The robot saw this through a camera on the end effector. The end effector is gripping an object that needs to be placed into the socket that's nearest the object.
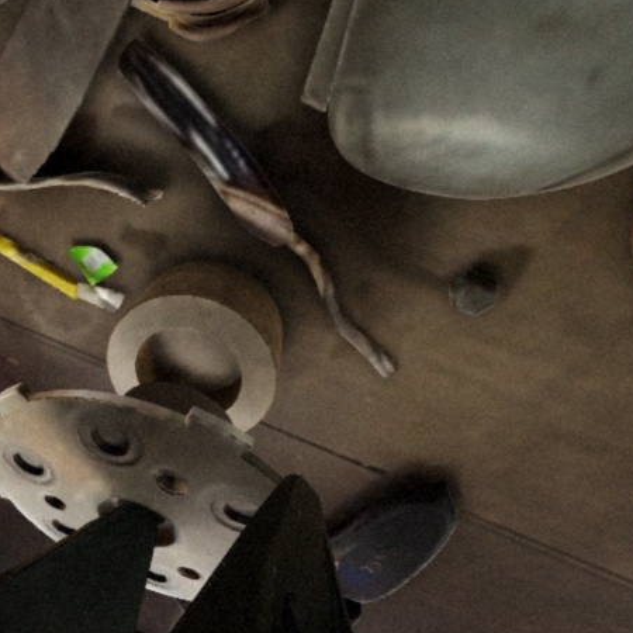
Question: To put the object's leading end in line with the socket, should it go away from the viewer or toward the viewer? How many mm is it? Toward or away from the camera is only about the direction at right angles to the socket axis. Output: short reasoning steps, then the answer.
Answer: Leading end at [174, 426], socket at [186, 376]
Gap along the axis ≈ 38.1 mm
Pushed straight in, it lands at [196, 375]
Its miss has a component of 5.5 px toward the viewer
Scale that way ≈ 1.7 px/mm
Offset = 5.5 / 1.7 = 3.2 mm
So: away, 3.2 mm

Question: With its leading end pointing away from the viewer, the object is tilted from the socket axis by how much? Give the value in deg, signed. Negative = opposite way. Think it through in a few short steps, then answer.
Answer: If it were straight, the object would be seen about 44° from end-on
It's seen about 51° from end-on
Its back end leans 51 - 44 = 7° away from the viewer, so its leading end points toward the viewer
So: -7

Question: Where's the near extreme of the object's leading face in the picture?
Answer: [192, 387]

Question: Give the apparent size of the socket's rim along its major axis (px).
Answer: 110 px

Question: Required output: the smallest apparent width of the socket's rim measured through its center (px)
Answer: 89 px

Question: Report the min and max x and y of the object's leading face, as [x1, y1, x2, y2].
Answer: [119, 380, 235, 465]

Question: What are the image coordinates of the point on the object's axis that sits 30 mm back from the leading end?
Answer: [149, 490]

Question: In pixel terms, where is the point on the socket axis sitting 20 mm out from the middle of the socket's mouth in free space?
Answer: [175, 401]

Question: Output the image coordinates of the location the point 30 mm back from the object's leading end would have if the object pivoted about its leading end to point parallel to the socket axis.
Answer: [150, 484]
